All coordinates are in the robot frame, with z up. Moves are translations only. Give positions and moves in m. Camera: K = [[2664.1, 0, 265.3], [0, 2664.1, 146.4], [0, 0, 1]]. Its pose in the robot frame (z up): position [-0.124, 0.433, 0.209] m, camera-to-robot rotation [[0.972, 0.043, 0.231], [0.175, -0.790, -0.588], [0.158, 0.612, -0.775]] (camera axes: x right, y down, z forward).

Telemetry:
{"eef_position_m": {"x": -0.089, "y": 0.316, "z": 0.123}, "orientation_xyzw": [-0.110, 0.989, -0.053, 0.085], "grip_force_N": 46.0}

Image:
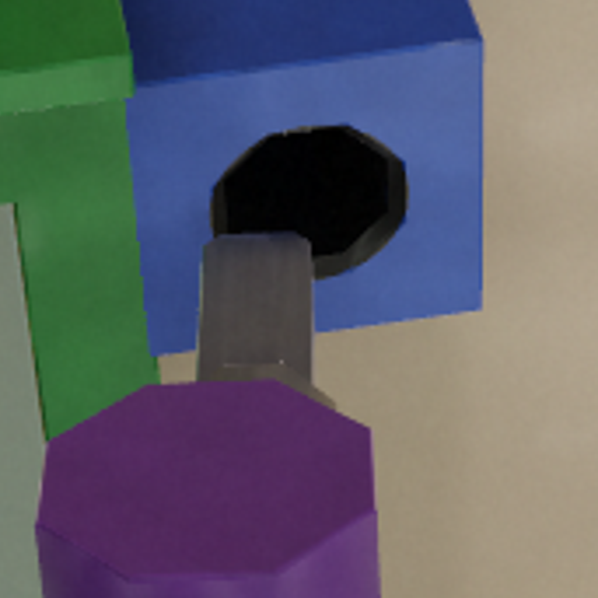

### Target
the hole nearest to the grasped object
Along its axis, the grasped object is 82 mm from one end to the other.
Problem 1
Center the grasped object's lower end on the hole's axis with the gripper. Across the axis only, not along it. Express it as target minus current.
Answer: {"x": 0.006, "y": -0.001, "z": 0.000}
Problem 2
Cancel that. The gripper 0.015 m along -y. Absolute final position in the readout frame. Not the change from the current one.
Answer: {"x": -0.089, "y": 0.301, "z": 0.123}
